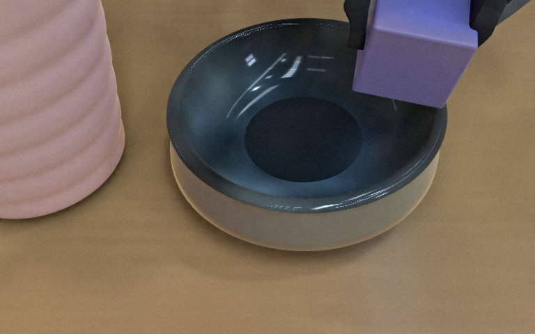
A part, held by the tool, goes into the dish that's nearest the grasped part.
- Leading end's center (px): [399, 68]
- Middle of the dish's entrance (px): [304, 97]
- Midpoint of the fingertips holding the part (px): [409, 52]
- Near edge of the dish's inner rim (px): [281, 196]
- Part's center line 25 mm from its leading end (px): [424, 11]
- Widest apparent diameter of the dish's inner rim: 254 px
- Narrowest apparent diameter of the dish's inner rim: 174 px
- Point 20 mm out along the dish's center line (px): [307, 49]
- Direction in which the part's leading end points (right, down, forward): [-0.08, 0.52, 0.85]
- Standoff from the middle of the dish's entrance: 7 mm
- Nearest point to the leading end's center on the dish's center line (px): [305, 81]
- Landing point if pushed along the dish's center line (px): [395, 84]

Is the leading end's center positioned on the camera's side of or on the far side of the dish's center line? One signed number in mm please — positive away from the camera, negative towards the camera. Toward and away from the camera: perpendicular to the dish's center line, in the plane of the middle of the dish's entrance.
13

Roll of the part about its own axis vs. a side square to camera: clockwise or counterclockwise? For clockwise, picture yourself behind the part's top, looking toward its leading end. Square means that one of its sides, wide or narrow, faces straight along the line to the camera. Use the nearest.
Counterclockwise

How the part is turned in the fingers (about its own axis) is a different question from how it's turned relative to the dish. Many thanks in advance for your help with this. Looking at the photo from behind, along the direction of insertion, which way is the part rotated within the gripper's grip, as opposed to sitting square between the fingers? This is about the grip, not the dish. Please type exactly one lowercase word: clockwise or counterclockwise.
clockwise

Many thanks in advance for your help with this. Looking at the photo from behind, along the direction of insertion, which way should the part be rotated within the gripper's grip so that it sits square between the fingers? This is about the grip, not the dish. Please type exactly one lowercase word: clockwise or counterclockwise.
counterclockwise

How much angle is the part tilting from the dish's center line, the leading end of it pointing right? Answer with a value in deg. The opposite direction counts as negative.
-7

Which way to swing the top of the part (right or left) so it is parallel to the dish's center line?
Left

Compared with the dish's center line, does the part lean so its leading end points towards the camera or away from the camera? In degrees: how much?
Away, 8°

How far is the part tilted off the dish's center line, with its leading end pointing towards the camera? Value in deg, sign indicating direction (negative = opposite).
-8
